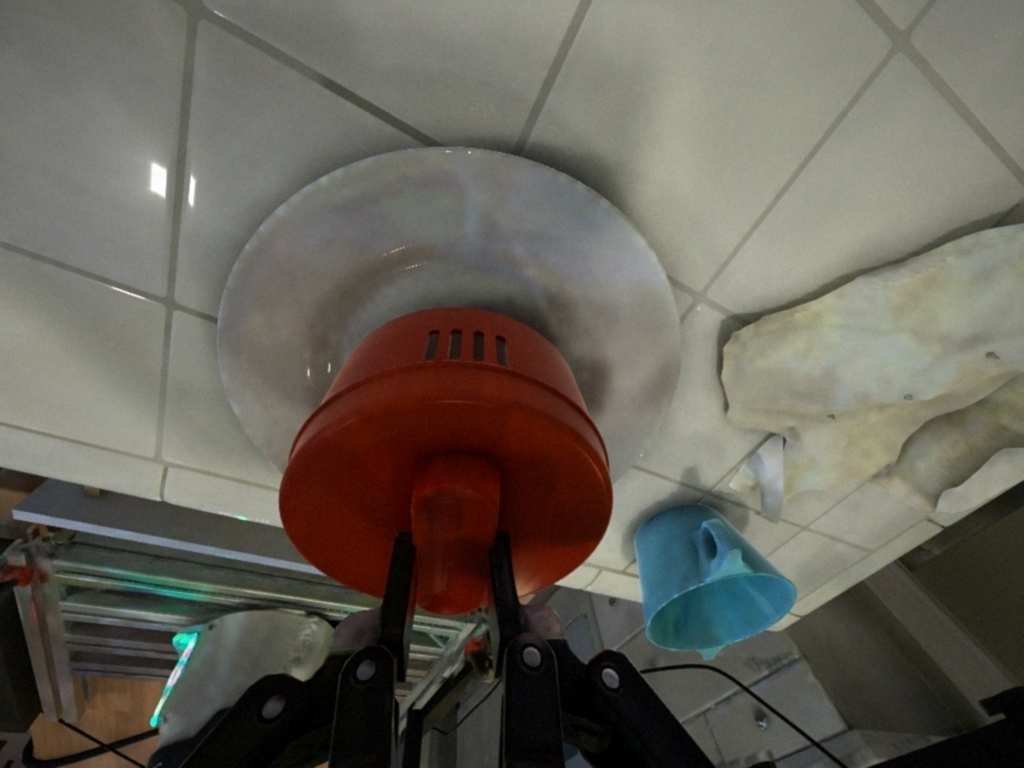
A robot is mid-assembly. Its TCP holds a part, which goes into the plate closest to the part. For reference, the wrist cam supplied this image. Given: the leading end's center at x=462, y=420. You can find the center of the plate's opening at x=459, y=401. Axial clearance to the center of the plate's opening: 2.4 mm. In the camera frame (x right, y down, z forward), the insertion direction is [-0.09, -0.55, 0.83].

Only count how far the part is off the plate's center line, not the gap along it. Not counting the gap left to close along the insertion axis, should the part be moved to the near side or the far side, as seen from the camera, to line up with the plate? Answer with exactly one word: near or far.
near
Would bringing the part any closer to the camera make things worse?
No
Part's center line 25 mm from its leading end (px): x=460, y=456
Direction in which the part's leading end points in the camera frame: [-0.07, -0.56, 0.83]
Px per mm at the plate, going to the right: 2.1
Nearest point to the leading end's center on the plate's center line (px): x=459, y=404
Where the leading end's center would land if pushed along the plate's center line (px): x=462, y=417
